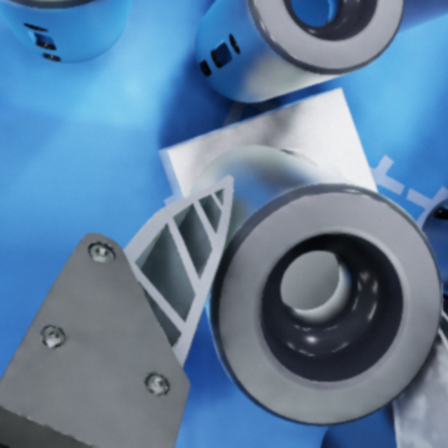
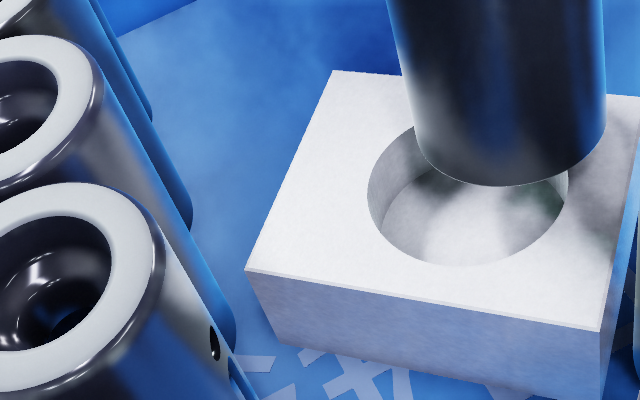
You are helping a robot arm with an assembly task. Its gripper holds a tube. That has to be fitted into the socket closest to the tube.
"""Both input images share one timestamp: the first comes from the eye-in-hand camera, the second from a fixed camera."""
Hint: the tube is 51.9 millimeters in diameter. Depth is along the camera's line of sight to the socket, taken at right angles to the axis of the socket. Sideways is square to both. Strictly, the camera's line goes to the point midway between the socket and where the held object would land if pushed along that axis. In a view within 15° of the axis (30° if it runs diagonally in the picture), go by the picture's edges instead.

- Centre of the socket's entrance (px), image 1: (293, 216)
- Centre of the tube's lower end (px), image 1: (253, 212)
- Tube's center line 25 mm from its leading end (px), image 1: (264, 225)
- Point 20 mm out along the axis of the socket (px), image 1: (308, 222)
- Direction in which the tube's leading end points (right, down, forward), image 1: [-0.19, 0.01, 0.98]
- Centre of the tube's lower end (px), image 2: (509, 122)
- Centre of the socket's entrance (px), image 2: (465, 183)
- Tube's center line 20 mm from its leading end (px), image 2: (502, 65)
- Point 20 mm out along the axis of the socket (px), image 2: (457, 136)
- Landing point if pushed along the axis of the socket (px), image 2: (512, 142)
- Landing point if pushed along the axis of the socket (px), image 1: (248, 210)
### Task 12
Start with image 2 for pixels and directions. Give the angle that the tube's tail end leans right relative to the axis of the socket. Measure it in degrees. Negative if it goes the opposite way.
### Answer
-1
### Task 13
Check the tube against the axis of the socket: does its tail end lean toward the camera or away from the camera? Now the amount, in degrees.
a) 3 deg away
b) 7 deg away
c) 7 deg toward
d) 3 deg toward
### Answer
b
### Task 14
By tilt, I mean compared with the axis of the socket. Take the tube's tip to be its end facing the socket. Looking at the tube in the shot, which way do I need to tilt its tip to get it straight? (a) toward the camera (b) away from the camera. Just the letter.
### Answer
b
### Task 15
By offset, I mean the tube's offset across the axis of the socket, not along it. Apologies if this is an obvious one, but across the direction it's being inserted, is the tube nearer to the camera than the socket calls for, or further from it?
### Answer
further
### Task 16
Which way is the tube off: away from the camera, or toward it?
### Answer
away
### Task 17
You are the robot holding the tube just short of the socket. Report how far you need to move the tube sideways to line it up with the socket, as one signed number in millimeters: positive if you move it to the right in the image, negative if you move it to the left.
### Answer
-14.3 mm
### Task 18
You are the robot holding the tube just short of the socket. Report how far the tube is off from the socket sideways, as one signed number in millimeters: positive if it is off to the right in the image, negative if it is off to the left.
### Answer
+14.3 mm
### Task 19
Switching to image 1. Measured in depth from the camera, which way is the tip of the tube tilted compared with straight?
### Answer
Away from the camera
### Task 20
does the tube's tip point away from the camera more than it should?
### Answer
yes
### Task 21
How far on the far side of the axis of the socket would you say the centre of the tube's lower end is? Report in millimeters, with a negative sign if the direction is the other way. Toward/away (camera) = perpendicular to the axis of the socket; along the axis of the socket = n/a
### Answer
-18.7
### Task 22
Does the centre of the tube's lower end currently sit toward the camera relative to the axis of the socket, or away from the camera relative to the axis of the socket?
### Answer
Toward
